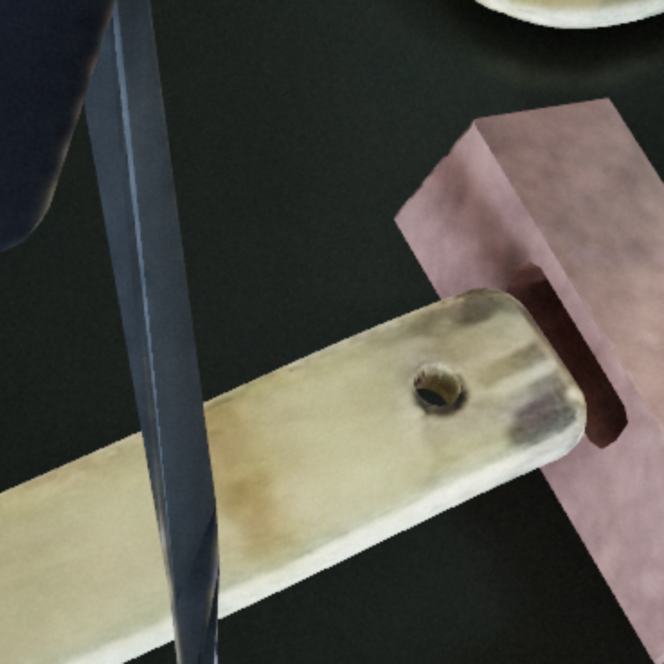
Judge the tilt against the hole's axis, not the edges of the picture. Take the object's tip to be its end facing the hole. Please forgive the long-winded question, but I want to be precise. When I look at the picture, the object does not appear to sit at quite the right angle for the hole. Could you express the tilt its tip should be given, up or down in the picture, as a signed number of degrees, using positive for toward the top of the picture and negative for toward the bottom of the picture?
-8°

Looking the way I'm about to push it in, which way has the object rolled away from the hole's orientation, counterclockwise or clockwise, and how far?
Counterclockwise, 3°.

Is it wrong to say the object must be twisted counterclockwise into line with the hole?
Yes

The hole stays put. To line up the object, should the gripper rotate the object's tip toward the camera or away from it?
Rotate the tip 17° away from the camera.

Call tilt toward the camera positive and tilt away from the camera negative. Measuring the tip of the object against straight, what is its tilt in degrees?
+17°

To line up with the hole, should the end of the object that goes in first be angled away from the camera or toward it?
away
